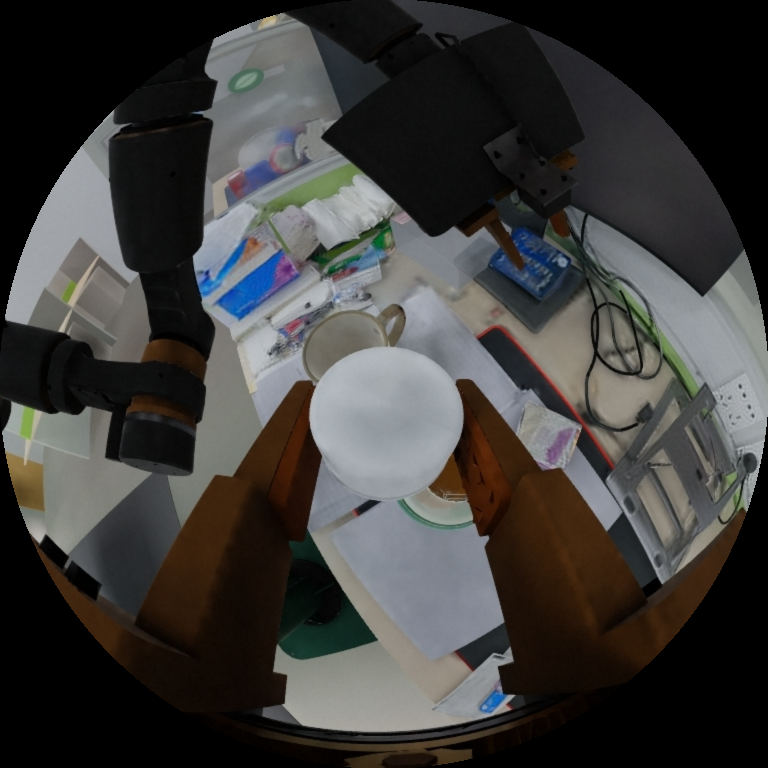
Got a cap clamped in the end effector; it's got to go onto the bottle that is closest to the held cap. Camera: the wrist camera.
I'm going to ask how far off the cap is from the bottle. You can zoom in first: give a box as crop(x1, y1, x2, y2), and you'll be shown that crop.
crop(220, 290, 550, 620)
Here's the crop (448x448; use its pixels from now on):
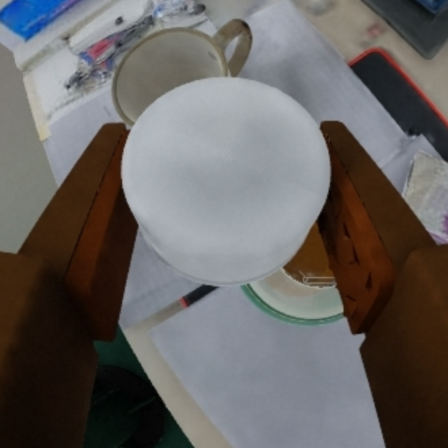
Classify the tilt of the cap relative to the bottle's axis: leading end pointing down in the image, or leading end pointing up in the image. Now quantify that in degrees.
Down, 12°
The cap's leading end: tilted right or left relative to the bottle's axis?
Left
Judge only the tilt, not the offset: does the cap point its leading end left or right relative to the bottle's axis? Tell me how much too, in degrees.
Left, 10°
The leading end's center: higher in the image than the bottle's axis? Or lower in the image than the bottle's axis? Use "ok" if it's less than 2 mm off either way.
Higher
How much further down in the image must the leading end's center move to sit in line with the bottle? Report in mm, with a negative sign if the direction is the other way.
5.3
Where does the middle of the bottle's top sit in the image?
(325, 236)
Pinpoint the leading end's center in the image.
(224, 199)
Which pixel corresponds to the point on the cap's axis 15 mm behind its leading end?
(226, 157)
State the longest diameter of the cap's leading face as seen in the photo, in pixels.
174 px
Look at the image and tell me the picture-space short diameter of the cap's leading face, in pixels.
160 px
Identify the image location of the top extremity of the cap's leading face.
(224, 126)
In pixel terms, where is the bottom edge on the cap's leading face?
(225, 287)
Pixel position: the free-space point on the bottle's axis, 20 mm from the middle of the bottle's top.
(336, 229)
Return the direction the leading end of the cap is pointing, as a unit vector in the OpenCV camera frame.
[-0.01, 0.56, 0.83]
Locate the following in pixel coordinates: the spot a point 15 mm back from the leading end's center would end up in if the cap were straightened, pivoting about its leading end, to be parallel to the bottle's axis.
(206, 179)
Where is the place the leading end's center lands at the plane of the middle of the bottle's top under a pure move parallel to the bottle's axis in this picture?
(243, 219)
